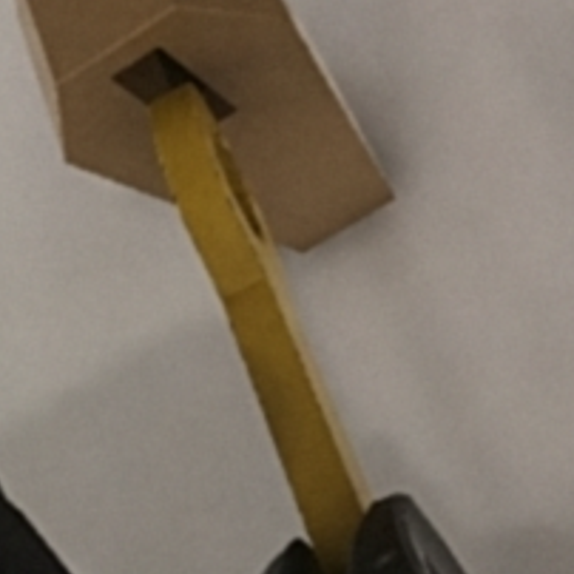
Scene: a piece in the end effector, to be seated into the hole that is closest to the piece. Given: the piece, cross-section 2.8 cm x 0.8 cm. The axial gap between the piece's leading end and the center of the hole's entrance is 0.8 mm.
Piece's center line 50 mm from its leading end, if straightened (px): (288, 363)
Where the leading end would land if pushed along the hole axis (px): (175, 95)
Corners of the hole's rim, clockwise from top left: (109, 78), (158, 45), (238, 110), (192, 138)
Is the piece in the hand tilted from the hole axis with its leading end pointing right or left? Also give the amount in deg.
Right, 1 deg
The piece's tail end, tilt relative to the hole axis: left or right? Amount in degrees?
Left, 1 deg
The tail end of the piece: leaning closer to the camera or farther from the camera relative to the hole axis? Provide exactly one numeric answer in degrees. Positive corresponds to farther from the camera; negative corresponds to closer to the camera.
-3
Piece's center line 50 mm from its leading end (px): (280, 360)
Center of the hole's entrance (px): (176, 94)
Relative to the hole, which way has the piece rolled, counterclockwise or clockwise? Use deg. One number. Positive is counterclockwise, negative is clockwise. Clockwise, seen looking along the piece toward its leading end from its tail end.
-9
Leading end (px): (177, 99)
